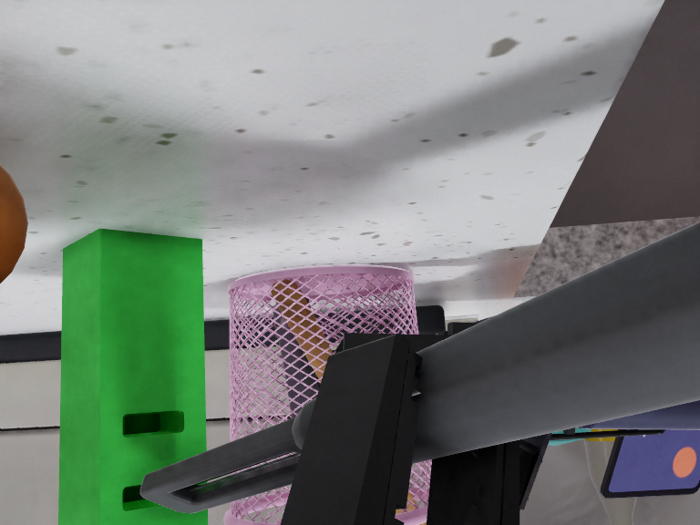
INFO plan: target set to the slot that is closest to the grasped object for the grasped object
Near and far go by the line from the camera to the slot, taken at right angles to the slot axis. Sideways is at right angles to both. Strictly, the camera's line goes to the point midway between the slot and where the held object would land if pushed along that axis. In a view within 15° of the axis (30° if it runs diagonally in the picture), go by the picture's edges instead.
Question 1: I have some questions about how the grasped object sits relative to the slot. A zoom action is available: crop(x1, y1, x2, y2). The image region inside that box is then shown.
crop(70, 265, 330, 525)
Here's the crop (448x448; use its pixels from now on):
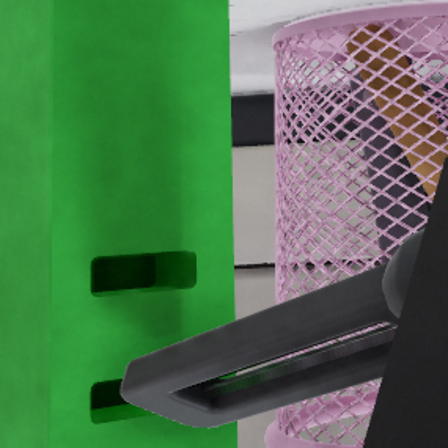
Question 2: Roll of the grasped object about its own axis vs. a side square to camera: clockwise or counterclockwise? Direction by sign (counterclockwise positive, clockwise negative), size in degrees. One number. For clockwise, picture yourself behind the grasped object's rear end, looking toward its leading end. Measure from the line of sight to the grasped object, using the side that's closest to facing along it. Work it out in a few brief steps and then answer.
Across its leading end, its midline runs from (155, 416) to (164, 381)
Square to the camera, that would run from (164, 416) to (155, 381)
So it's rolled about 34° clockwise
So: -34
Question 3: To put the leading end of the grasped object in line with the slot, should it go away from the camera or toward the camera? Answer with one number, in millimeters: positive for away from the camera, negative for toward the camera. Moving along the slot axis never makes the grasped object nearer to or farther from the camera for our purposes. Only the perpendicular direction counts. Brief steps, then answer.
Leading end at (160, 398), slot at (146, 395)
Gap along the axis ≈ 4.9 mm
Pushed straight in, it lands at (145, 395)
Its miss has a component of 0.7 px toward the camera
Scale that way ≈ 6.3 px/mm
Offset = 0.7 / 6.3 = 0.1 mm
So: +0.1
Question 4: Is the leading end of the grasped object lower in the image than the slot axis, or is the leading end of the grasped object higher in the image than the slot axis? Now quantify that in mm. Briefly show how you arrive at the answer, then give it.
Leading end at (160, 398), slot at (146, 395)
Gap along the axis ≈ 4.9 mm
Pushed straight in, it lands at (145, 395)
Its miss has a component of 0.5 px down in the image
Scale that way ≈ 7.37 px/mm
Offset = 0.5 / 7.37 = 0.1 mm
So: Lower, 0.1 mm
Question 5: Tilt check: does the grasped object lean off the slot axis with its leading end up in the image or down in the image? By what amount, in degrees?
Down, 15°
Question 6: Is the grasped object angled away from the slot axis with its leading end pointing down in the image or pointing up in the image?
Down
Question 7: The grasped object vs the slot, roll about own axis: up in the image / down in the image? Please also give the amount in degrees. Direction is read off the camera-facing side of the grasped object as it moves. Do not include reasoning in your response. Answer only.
Up, 26°
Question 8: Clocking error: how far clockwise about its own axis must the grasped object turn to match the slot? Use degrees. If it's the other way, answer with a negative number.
-26
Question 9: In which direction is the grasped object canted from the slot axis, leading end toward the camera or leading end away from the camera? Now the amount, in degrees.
Toward, 3°
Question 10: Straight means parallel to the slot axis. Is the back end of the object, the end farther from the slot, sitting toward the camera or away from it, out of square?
Away from it
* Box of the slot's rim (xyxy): [90, 367, 198, 425]
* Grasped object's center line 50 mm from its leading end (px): (393, 320)
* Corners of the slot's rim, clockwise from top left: (90, 383), (198, 367), (198, 407), (90, 425)
